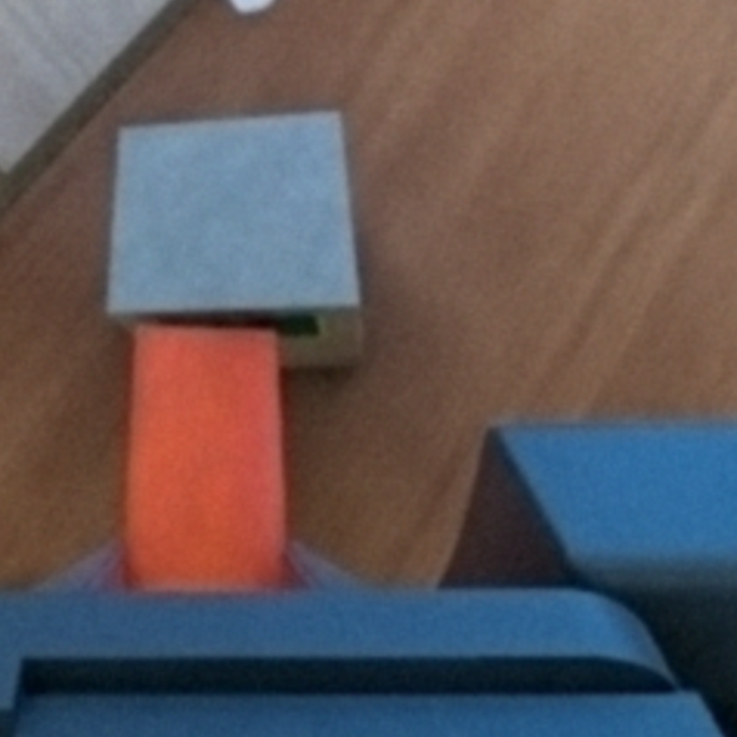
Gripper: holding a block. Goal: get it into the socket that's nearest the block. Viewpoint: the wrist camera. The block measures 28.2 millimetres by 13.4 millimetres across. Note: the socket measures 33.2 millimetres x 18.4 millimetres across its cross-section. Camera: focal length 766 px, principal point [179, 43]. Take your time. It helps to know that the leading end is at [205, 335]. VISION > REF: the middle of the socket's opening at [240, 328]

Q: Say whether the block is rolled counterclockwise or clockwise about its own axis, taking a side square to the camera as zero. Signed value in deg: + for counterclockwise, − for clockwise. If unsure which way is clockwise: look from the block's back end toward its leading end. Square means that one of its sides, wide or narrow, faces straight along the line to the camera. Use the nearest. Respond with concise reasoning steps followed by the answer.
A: Across its leading end, its midline runs from [137, 333] to [273, 337]
Square to the camera, that would run from [137, 333] to [273, 336]
So it's rolled about 2° clockwise
=> -2
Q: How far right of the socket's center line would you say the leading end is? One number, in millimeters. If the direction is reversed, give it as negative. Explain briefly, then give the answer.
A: Leading end at [205, 335], socket at [240, 328]
Gap along the axis ≈ 2.8 mm
Pushed straight in, it lands at [205, 321]
Its miss has a component of 35.0 px left
Scale that way ≈ 4.72 px/mm
Offset = 35.0 / 4.72 = 7.4 mm
=> -7.4
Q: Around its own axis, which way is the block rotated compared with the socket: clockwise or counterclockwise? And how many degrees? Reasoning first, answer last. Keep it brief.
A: Across its leading end, its midline runs from [137, 333] to [273, 337]
Matched to the socket, that would run from [139, 336] to [273, 333]
So it's rolled about 13° clockwise
=> 13 degrees clockwise
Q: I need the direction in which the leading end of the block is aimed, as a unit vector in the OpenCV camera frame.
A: [0.02, -0.83, 0.55]
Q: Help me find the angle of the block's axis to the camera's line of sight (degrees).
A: 77
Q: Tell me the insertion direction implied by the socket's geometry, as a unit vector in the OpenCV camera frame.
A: [0.02, -0.84, 0.54]
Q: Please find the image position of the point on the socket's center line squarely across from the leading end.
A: [240, 341]
